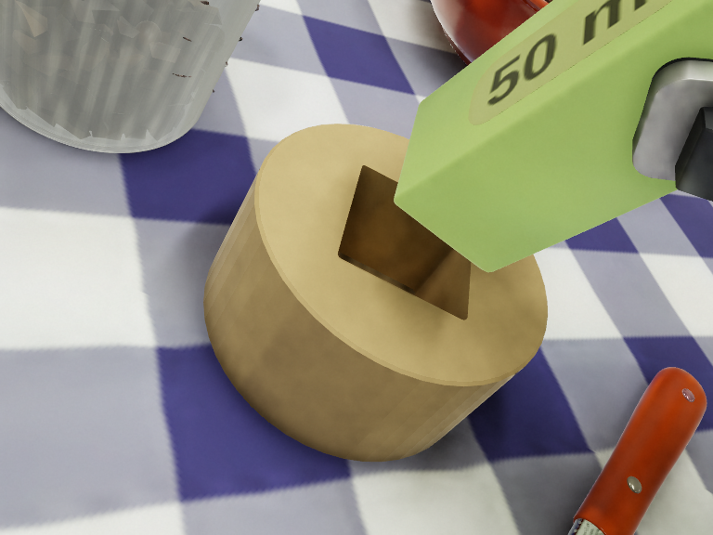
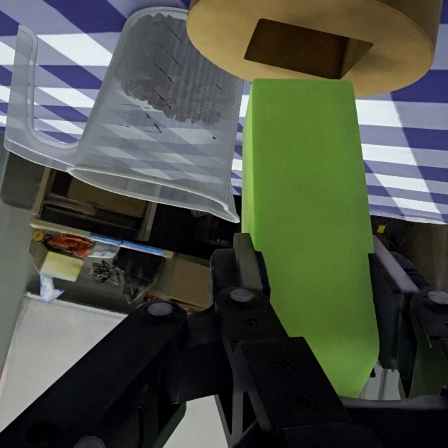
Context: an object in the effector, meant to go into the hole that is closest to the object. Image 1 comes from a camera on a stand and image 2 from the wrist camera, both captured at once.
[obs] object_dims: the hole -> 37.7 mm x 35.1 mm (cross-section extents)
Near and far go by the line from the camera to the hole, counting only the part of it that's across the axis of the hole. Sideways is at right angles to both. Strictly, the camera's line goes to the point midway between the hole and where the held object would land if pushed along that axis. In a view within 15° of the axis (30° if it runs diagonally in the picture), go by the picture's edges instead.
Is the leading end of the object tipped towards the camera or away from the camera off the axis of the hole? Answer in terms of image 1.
away

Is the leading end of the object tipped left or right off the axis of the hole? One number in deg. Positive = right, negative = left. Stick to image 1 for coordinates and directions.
-18

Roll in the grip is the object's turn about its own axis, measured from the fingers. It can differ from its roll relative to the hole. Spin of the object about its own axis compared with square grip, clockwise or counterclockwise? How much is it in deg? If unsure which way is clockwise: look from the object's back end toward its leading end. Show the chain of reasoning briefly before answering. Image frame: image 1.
Across its leading end, its midline runs from (401, 155) to (490, 224)
Square in the fingers, that would run from (401, 156) to (490, 223)
So it's rolled about 0°
Final answer: 0°

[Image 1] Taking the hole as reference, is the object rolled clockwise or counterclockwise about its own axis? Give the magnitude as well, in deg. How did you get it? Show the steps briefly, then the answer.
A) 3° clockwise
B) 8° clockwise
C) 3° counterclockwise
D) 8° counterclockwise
Across its leading end, its midline runs from (401, 155) to (490, 224)
Matched to the hole, that would run from (402, 153) to (489, 226)
So it's rolled about 3° counterclockwise
Final answer: C
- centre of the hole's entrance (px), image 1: (412, 238)
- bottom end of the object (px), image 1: (447, 191)
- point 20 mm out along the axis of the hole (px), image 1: (453, 185)
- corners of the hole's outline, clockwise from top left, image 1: (362, 164), (474, 221), (467, 321), (336, 258)
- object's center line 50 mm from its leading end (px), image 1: (636, 80)
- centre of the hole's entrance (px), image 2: (303, 52)
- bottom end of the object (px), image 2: (293, 101)
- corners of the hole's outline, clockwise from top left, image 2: (257, 16), (374, 43), (340, 81), (243, 59)
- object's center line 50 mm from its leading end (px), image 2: (303, 242)
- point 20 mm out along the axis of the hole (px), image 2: (292, 106)
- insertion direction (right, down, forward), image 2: [0.22, -0.96, 0.18]
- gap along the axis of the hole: 17.8 mm
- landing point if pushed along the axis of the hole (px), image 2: (303, 52)
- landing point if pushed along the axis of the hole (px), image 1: (410, 238)

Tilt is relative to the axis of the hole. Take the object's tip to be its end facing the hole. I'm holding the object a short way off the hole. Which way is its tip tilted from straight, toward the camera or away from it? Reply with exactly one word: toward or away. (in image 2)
away

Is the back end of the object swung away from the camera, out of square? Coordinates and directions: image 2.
No
